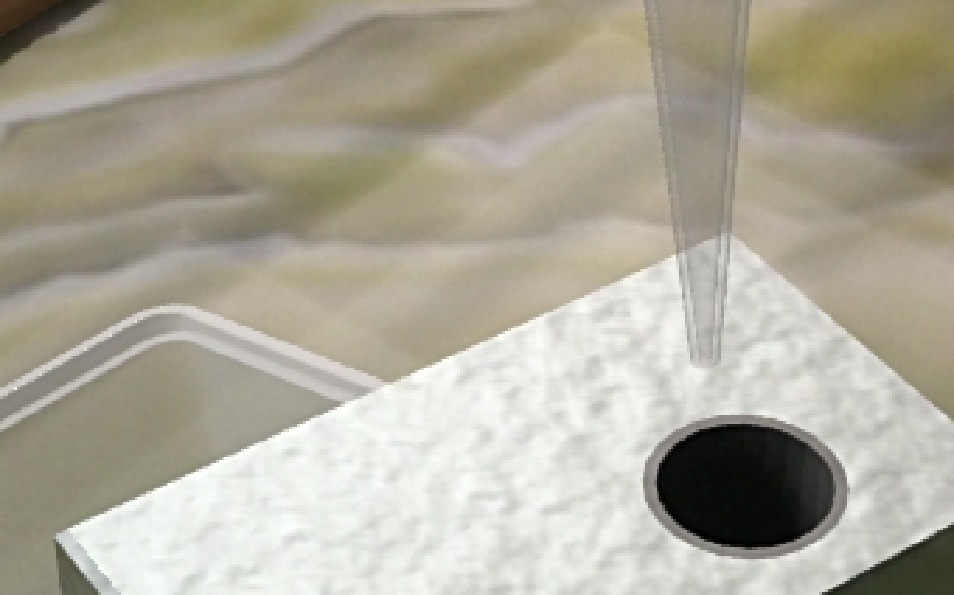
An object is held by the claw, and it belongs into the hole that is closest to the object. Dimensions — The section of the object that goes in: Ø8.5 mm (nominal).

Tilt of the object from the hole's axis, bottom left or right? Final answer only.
Right

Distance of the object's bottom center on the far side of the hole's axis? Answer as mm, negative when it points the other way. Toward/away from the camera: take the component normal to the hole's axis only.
+1.9

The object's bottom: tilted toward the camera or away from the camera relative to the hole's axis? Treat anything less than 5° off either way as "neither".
Toward
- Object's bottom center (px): [705, 360]
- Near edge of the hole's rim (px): [741, 549]
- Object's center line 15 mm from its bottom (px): [701, 172]
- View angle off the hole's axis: 46°
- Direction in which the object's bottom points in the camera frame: [0.03, 0.87, 0.49]
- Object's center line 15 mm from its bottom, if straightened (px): [716, 189]
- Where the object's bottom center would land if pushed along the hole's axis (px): [698, 462]
